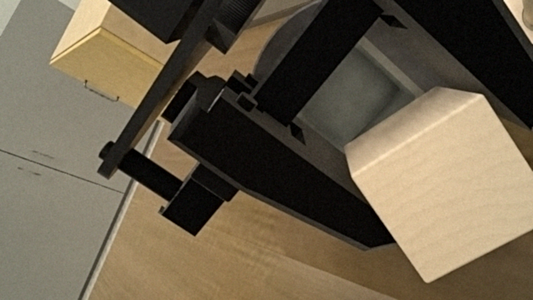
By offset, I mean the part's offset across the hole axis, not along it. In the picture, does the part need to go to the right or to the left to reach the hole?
It needs to go to the left.
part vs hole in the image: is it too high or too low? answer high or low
low
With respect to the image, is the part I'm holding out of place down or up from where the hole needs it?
down
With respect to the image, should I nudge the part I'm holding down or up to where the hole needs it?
up
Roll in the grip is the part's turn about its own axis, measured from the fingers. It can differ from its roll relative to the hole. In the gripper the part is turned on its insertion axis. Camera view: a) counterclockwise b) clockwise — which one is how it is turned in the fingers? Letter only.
b
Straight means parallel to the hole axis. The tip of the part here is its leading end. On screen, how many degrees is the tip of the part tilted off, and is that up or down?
5°, down
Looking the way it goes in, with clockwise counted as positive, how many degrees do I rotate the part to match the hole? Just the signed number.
-13
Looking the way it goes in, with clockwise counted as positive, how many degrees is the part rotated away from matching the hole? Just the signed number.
+13
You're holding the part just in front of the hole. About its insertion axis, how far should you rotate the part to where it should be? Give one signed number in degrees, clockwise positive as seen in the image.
-13°
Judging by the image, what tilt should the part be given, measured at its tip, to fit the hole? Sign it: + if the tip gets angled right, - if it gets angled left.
-6°
